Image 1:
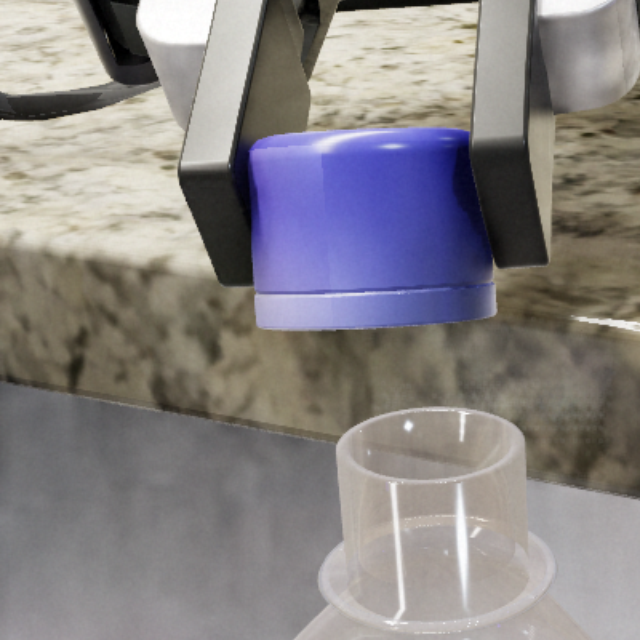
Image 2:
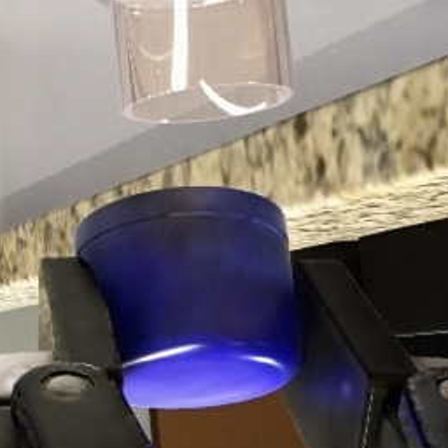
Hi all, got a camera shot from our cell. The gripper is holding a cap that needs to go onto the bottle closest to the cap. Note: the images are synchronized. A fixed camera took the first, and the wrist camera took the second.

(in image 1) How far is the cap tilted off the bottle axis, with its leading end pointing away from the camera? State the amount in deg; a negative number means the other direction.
-17

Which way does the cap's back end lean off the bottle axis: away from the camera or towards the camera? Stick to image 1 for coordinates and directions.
Away

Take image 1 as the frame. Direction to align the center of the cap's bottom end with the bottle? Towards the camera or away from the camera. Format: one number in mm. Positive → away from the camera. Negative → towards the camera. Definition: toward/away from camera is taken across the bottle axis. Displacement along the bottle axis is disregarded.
+0.7

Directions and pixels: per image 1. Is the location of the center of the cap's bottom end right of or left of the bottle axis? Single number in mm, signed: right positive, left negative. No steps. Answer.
-5.9

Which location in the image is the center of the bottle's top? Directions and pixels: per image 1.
(431, 444)

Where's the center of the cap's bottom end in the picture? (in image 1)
(377, 321)

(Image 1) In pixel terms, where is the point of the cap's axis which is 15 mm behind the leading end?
(369, 201)

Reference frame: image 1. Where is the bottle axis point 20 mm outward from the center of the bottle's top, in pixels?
(422, 302)

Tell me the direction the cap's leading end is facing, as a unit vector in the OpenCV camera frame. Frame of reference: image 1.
[0.04, 0.98, 0.20]

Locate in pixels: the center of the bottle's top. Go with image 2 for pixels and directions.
(207, 104)

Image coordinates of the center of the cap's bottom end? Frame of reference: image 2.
(178, 230)

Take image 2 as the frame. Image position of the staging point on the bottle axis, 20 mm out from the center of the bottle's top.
(220, 239)

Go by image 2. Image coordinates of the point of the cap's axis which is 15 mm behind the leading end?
(187, 327)

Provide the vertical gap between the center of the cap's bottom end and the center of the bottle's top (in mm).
18.1

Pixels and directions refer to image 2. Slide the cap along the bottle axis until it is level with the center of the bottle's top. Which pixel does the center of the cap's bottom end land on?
(167, 109)

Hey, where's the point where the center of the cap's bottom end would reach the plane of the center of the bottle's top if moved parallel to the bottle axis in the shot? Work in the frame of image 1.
(386, 449)

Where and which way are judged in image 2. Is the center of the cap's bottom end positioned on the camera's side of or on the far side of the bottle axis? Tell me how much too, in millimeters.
0.7 mm to the far side
